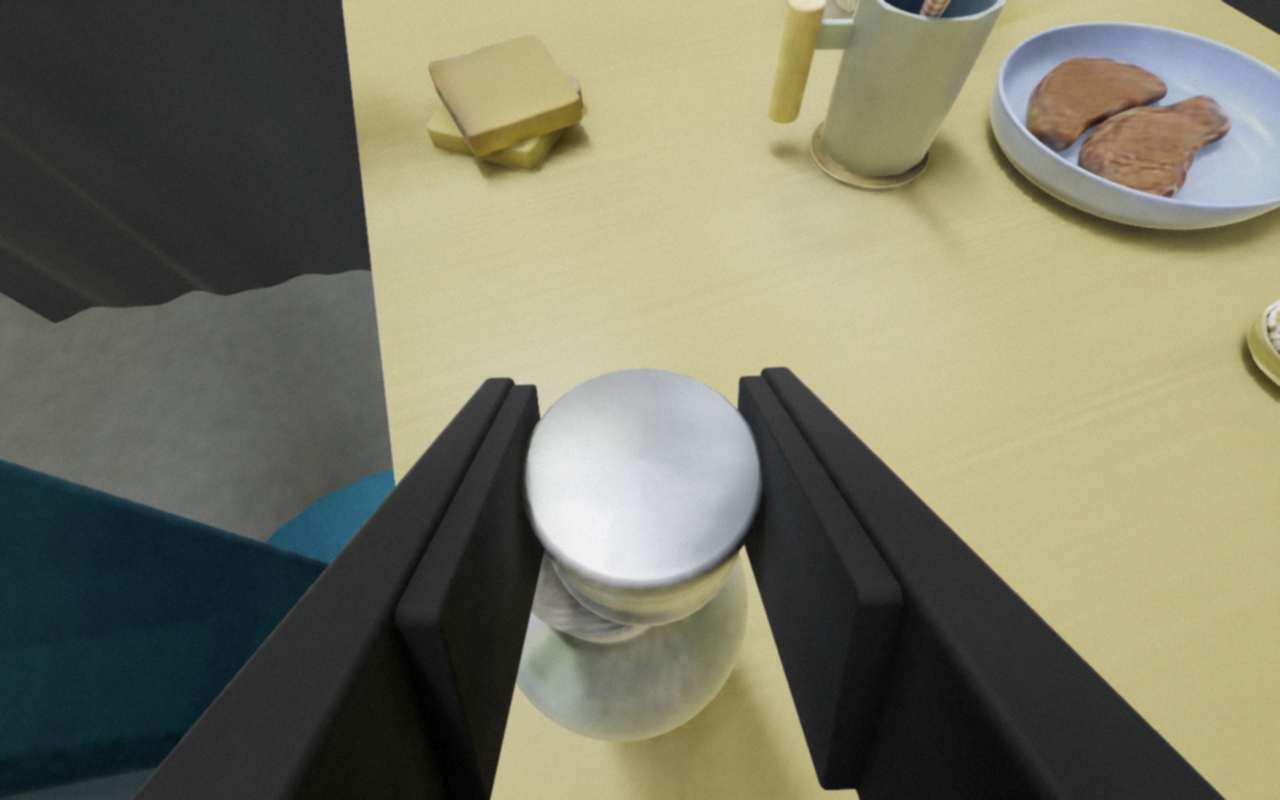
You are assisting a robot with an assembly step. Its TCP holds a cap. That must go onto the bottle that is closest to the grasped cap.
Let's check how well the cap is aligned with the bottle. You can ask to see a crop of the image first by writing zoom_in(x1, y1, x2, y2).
zoom_in(370, 260, 910, 800)
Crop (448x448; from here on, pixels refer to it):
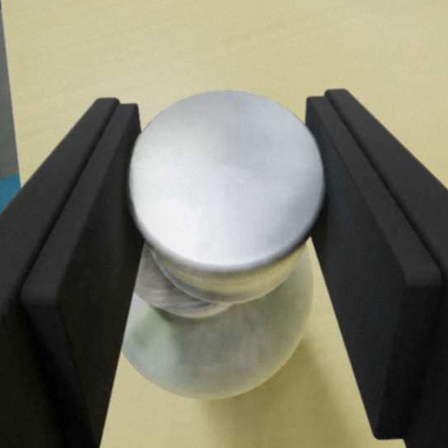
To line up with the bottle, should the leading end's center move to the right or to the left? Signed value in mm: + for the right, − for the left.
-8
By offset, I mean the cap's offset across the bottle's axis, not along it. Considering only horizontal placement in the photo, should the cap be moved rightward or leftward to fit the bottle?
It should be moved leftward.
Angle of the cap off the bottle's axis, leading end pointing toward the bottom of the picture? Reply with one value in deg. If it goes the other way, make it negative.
+6
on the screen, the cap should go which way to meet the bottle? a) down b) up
a
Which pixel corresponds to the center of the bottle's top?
[186, 233]
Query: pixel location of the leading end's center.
[226, 221]
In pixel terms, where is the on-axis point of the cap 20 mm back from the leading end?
[225, 173]
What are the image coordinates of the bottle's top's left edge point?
[114, 233]
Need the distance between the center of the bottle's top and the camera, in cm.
8.3 cm
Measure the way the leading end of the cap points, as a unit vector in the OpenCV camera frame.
[0.02, 0.55, 0.83]
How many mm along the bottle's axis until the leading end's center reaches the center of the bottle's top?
Hard to tell when looking along the axis: about 0 to 7 mm. A look from the side would settle it.
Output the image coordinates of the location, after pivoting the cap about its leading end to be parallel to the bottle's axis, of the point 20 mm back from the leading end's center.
[222, 186]
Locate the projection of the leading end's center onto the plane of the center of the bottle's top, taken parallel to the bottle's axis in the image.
[227, 223]
